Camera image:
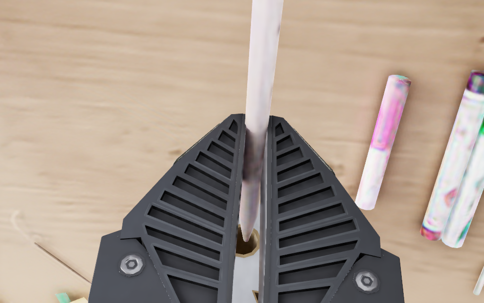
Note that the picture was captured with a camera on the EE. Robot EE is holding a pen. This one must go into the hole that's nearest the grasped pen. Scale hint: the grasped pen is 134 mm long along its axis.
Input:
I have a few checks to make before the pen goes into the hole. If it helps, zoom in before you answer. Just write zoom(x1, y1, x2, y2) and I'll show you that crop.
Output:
zoom(190, 170, 290, 270)
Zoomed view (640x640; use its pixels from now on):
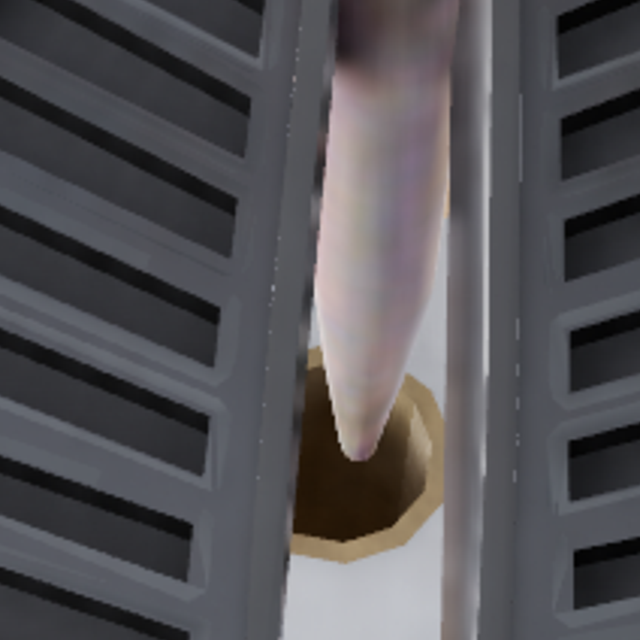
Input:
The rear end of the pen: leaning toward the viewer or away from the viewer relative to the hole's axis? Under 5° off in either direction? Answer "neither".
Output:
neither
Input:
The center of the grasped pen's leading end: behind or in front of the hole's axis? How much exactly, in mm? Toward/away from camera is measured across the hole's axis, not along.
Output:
In front, 1.1 mm
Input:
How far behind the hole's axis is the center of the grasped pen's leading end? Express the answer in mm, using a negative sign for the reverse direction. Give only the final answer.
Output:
-1.1
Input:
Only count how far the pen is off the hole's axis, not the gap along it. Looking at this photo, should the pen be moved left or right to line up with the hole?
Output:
It should be moved left.
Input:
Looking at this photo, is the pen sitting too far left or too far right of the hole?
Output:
It's sitting too far right.
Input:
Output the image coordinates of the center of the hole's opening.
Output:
[335, 451]
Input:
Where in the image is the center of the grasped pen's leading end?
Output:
[358, 445]
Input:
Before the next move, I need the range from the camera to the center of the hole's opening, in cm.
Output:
20.0 cm
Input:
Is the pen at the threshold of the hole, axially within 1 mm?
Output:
No
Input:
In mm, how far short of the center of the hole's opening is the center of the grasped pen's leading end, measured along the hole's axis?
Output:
3.5 mm
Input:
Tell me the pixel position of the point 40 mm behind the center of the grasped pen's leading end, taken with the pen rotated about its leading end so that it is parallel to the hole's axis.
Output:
[399, 96]
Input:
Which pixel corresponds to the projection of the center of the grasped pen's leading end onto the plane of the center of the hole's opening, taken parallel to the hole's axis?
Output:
[355, 470]
